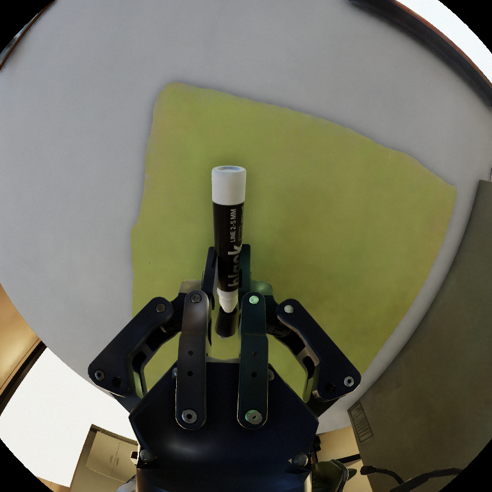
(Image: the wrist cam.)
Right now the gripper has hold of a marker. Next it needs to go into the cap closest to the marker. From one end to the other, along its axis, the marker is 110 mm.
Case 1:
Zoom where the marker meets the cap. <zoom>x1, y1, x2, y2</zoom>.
<zoom>170, 250, 270, 350</zoom>
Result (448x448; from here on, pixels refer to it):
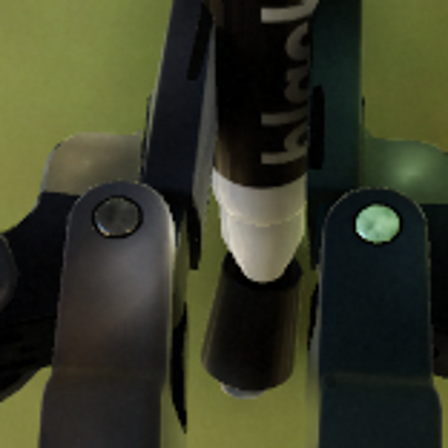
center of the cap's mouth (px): (262, 267)
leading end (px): (263, 265)
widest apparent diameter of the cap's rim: 79 px
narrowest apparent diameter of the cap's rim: 46 px
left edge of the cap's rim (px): (223, 261)
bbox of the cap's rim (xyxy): [223, 244, 301, 292]
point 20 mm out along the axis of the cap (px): (277, 178)
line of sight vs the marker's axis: 40.3°
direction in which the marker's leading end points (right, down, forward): [-0.05, 0.84, 0.54]
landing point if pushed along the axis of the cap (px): (261, 277)
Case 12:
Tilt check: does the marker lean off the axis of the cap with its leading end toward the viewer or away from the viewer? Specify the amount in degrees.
13.7° away
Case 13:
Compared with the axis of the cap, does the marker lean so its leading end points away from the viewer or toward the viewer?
away
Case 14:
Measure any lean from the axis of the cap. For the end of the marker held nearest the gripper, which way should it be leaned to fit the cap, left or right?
right
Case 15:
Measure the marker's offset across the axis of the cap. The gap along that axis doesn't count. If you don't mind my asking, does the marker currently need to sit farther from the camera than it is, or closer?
farther
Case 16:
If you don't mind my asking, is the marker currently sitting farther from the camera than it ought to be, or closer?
closer
